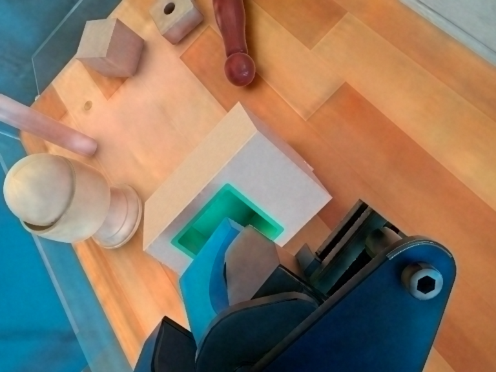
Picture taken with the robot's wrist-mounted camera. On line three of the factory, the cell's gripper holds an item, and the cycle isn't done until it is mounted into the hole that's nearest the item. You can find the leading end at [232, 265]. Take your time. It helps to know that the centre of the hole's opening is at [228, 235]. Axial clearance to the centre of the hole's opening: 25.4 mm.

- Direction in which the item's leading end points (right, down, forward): [-0.25, -0.35, 0.90]
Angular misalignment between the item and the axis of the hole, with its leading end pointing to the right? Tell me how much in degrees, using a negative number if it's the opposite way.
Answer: -5
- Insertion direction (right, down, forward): [-0.17, -0.40, 0.90]
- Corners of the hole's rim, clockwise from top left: [227, 188], [278, 230], [229, 278], [176, 241]
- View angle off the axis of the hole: 30°
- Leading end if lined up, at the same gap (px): [237, 269]
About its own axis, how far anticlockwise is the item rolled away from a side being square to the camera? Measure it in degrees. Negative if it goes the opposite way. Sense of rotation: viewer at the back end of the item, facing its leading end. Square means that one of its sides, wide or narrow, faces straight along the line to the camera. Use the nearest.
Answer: 32
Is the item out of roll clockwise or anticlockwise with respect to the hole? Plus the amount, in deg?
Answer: 6° anticlockwise
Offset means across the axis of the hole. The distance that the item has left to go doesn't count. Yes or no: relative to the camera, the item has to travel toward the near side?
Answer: No
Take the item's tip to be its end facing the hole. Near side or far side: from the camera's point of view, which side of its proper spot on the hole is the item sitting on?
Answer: Near side
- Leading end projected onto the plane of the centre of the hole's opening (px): [223, 231]
